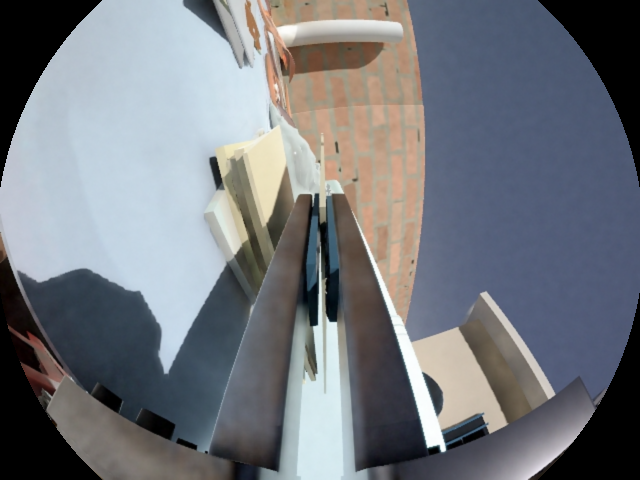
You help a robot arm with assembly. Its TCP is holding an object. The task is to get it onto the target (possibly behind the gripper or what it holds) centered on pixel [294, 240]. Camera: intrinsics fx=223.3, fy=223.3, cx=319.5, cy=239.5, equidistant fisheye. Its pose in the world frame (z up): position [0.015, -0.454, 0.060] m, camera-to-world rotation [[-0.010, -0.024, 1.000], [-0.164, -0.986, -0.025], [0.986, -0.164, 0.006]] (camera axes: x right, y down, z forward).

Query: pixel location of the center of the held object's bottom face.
x=323, y=262

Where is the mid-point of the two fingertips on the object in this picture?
x=322, y=215

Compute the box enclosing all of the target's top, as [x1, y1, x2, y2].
[246, 124, 318, 374]

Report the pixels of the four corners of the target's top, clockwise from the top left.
x=246, y=151, x=279, y=124, x=307, y=263, x=318, y=374

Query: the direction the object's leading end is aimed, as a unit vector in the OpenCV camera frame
[-1.00, 0.01, 0.02]

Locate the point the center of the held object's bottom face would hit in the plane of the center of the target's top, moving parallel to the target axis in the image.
x=298, y=266

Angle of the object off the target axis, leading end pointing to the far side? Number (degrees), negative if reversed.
1

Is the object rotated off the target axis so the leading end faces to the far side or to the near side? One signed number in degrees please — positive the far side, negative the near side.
1

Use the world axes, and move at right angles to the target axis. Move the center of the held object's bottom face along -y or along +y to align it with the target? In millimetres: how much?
22.7 mm +y

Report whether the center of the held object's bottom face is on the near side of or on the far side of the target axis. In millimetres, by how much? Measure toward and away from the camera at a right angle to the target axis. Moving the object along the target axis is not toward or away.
Can't tell exactly from this view: somewhere between 27.0 mm to the near side and 4.0 mm to the far side. A closer look or another angle would help.

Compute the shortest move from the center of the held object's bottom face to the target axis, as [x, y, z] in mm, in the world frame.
[6.5, 22.7, 0.0]

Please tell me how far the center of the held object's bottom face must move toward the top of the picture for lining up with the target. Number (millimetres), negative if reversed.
23.1

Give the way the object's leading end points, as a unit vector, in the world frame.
[0.03, 0.15, -0.99]

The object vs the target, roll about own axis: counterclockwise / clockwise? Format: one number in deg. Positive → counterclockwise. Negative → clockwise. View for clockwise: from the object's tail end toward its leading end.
1

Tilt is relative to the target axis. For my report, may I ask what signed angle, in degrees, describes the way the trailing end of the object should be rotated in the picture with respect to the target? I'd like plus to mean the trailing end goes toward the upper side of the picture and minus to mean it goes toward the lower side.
+9°

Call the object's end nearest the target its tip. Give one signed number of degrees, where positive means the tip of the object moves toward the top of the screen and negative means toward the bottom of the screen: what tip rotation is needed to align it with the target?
-9

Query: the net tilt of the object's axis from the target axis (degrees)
9
